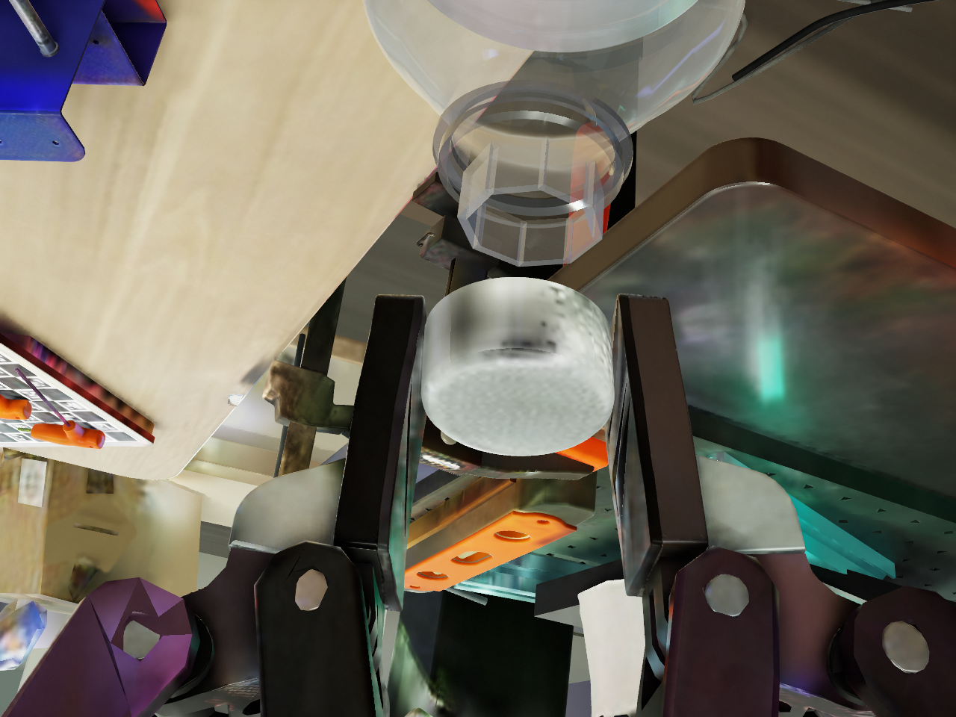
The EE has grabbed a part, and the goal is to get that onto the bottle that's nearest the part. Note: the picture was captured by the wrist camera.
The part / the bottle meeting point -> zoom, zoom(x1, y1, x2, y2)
zoom(370, 70, 710, 410)
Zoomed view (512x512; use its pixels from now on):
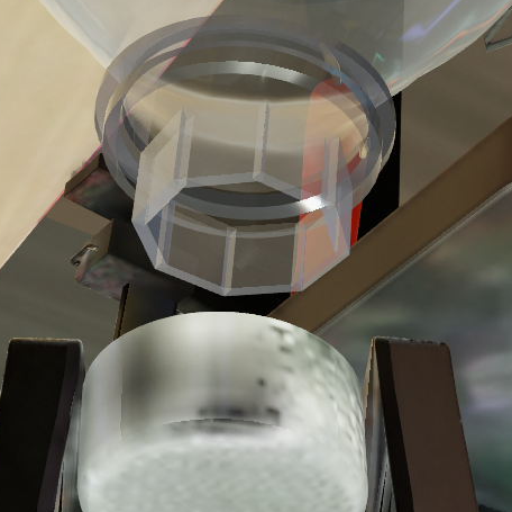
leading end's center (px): (222, 404)
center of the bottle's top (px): (240, 237)
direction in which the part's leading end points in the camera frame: [0.03, -0.82, 0.58]
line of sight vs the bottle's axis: 55.2°
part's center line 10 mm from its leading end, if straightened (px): (212, 504)
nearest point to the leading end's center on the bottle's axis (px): (225, 404)
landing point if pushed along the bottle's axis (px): (237, 238)

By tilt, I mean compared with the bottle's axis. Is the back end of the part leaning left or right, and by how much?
Right, 3.7°

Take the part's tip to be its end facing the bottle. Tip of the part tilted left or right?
Left

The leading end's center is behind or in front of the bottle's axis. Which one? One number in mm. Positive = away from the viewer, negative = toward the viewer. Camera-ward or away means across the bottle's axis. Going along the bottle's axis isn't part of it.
+0.1

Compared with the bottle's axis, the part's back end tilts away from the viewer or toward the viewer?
toward

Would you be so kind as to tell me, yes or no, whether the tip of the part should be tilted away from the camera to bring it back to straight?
No
